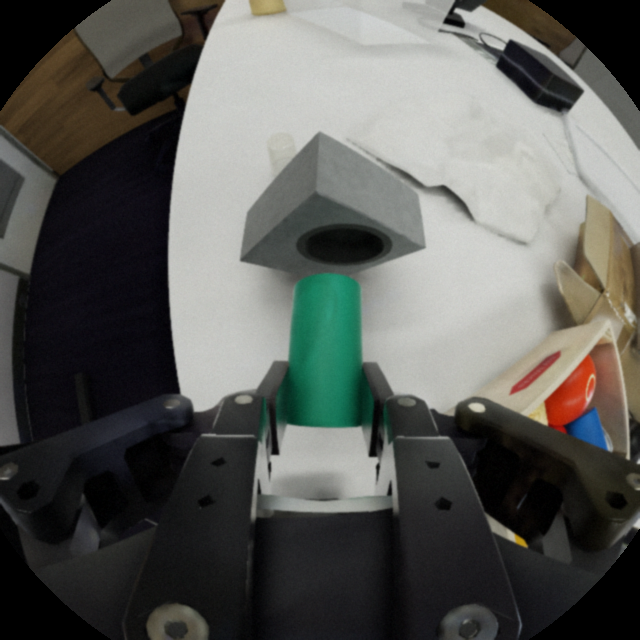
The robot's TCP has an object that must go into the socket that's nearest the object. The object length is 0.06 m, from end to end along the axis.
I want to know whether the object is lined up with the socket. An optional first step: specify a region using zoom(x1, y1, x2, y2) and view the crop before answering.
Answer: zoom(150, 170, 500, 520)
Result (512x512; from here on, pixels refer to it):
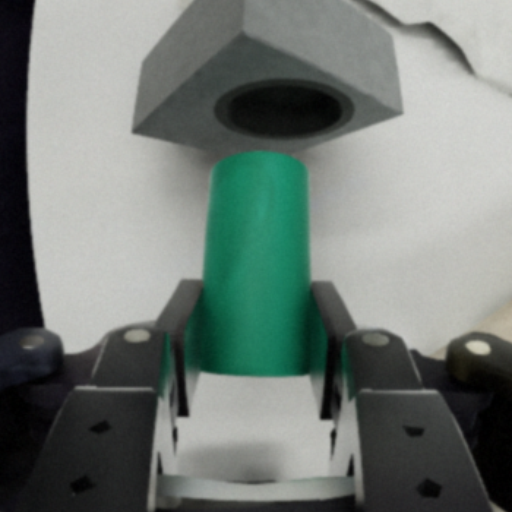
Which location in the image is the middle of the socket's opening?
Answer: (283, 114)
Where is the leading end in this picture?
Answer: (259, 174)
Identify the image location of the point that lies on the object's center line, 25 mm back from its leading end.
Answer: (258, 251)
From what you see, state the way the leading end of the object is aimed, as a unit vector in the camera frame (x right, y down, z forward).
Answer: [0.03, -0.94, 0.35]
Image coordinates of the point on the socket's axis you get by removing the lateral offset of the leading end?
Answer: (283, 169)
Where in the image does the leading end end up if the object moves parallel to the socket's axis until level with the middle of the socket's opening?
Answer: (261, 120)
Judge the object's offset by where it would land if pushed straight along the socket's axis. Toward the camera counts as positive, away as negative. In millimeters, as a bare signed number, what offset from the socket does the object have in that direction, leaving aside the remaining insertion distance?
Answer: -5.5
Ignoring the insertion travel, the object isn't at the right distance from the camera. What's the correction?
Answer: Bring it closer to the camera.
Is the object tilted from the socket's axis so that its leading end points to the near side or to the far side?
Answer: far side
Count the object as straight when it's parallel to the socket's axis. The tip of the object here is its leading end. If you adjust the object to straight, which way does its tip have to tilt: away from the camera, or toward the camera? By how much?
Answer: Toward the camera, 10 degrees
